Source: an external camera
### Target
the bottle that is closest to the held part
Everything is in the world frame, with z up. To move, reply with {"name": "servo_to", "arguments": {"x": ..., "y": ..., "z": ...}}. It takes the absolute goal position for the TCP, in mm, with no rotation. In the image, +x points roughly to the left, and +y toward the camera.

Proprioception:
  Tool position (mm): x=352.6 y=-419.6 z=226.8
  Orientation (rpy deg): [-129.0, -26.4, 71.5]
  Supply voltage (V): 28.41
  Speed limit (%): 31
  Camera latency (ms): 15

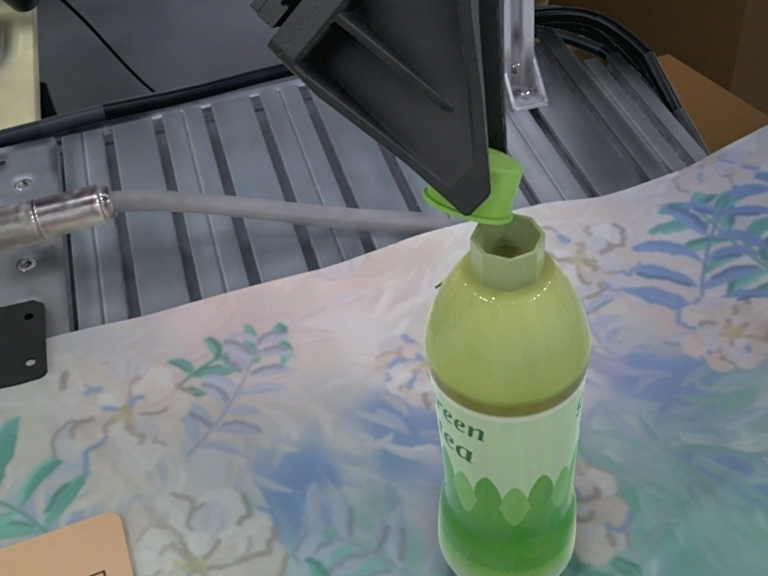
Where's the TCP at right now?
x=352.6 y=-419.6 z=226.8

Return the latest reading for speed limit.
31%

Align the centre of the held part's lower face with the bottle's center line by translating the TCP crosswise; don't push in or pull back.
{"name": "servo_to", "arguments": {"x": 338.8, "y": -413.6, "z": 226.8}}
